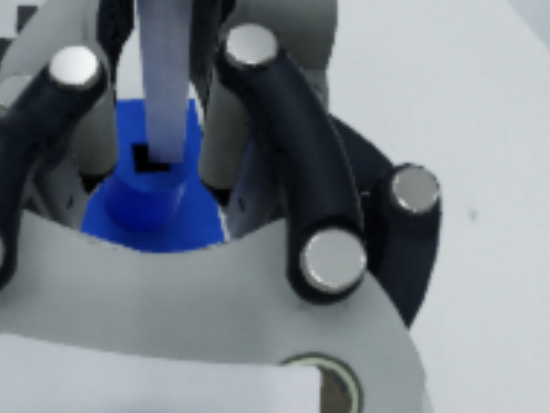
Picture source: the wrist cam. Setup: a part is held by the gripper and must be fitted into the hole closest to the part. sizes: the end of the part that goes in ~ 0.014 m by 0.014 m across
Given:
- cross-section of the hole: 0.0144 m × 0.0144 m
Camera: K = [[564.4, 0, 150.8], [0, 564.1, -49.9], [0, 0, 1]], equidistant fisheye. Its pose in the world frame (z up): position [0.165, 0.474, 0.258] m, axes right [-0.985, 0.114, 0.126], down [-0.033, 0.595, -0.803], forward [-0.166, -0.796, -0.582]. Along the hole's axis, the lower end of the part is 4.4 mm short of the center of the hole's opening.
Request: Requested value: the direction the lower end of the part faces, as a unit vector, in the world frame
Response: [-0.17, -0.25, -0.95]
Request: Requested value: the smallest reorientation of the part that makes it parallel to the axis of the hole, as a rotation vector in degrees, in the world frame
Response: [15, -10, 0]
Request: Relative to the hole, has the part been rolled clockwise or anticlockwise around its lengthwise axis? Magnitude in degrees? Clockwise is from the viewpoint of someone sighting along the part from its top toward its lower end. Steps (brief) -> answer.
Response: Across its lower end, its midline runs from [149, 147] to [182, 148]
Matched to the hole, that would run from [150, 149] to [182, 145]
So it's rolled about 8° clockwise
So: Clockwise, 8 deg
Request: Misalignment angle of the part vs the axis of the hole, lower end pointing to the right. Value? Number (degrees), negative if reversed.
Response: 5
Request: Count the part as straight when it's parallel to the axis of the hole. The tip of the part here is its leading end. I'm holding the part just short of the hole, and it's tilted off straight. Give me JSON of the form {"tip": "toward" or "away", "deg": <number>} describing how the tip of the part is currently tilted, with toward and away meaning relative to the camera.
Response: {"tip": "away", "deg": 17}
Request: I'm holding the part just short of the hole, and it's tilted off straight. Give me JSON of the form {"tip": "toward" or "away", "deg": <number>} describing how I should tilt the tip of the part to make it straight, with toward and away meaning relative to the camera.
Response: {"tip": "toward", "deg": 17}
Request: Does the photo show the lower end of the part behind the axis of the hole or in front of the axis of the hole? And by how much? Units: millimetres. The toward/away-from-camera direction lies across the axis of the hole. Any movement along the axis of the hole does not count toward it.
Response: Behind, 3.8 mm
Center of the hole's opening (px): [150, 157]
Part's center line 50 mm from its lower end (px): [166, 103]
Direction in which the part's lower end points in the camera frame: [0.02, 0.62, 0.78]
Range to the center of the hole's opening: 24.7 cm
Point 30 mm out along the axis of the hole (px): [160, 116]
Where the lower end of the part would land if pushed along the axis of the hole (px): [164, 153]
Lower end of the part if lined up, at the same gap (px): [152, 151]
